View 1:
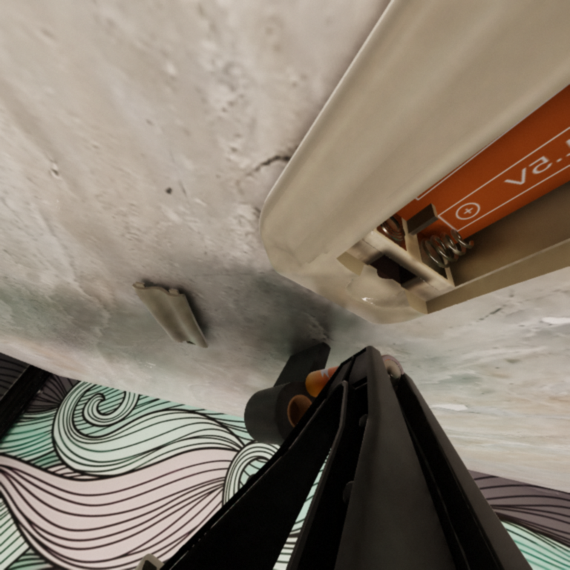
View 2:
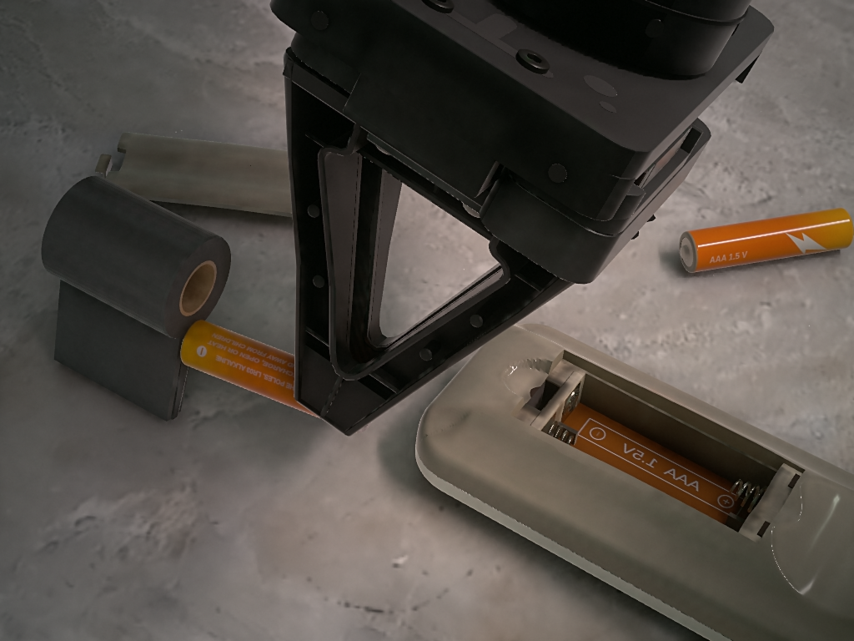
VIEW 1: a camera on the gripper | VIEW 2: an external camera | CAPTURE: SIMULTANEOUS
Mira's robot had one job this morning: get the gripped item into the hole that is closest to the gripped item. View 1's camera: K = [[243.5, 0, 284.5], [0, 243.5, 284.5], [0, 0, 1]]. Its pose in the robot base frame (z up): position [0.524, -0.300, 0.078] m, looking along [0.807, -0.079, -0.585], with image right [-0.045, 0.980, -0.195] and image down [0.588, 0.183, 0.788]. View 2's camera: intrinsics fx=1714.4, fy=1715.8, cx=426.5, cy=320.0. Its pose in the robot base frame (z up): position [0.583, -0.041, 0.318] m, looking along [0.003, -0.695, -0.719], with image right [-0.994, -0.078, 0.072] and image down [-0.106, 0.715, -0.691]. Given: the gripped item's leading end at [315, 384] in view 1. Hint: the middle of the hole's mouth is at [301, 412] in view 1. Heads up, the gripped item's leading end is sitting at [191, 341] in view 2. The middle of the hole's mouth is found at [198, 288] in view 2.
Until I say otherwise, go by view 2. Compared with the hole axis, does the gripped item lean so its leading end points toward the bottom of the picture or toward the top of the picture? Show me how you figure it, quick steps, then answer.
Leading end at [191, 341]
20 mm back along its center line: [271, 372]
If it were straight, that would be at [268, 382]
The difference has a component of 9.9 px toward the top of the picture
At about 4.78 px/mm, that's 9.9 / 4.78 = 2.1 mm
Its tail end leans asin(2.1 / 20) = 6° that way, so its leading end points toward the bottom of the picture
Answer: Down

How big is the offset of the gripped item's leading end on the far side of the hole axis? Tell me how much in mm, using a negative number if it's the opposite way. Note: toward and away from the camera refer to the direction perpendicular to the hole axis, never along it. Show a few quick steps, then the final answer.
View 2: leading end at [191, 341], hole at [198, 288]
View 1: leading end at [315, 384], hole at [301, 412]
Let g be the gap along the axis, d the offset away from view 2's camera, and s the offset downward in view 2
s ≈ 10.6 mm
In view 2 it looks 3.9 mm out along the axis: 0.9 g + 0.44 d - 0.01 s = 3.9
In view 1 it looks -10.1 mm across the axis (down is positive): -0.94 d - 0.33 s = -10.1
Solving: g = 1.0 mm, d = 7.0 mm
Answer: 7.0

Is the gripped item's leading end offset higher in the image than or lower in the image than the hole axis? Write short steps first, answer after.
Leading end at [191, 341], hole at [198, 288]
Gap along the axis ≈ 1.0 mm
Pushed straight in, it lands at [187, 339]
Its miss has a component of 50.1 px toward the bottom of the picture
Scale that way ≈ 4.73 px/mm
Offset = 50.1 / 4.73 = 10.6 mm
Answer: Lower
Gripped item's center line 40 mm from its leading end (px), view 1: [383, 373]
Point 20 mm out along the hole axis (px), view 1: [333, 409]
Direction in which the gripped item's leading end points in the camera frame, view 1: [-0.41, 0.41, 0.82]
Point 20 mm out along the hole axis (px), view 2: [276, 328]
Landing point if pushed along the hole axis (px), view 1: [313, 384]

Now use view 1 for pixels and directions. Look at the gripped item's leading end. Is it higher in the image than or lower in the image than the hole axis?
Higher

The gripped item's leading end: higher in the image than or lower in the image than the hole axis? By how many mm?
Higher, 9.5 mm
